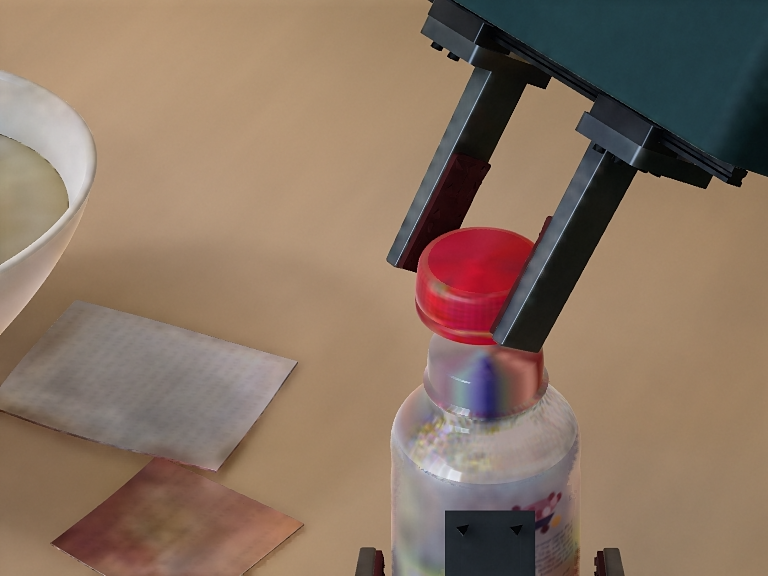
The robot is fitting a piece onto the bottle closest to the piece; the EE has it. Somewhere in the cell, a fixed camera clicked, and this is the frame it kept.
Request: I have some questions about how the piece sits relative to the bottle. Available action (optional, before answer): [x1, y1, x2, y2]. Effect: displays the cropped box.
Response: [380, 240, 580, 440]
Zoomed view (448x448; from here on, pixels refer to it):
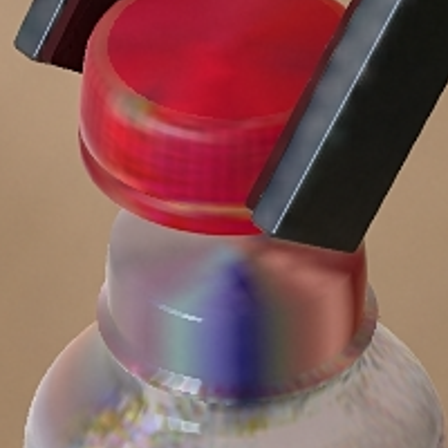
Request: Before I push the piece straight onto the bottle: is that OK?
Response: No. Shift the piece 1 mm to the right and 1 mm further from the camera. Then slide it straight on.
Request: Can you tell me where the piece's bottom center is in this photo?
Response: x=227, y=146
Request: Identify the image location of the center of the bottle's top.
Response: x=236, y=238
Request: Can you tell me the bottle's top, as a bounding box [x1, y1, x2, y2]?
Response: [108, 163, 365, 317]
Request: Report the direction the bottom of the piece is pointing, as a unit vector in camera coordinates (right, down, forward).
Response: [0.01, 0.80, 0.59]
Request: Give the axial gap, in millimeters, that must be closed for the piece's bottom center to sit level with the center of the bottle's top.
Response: 16 mm
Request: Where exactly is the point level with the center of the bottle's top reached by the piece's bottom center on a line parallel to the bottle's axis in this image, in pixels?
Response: x=227, y=242
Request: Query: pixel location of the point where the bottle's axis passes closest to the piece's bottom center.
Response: x=236, y=143
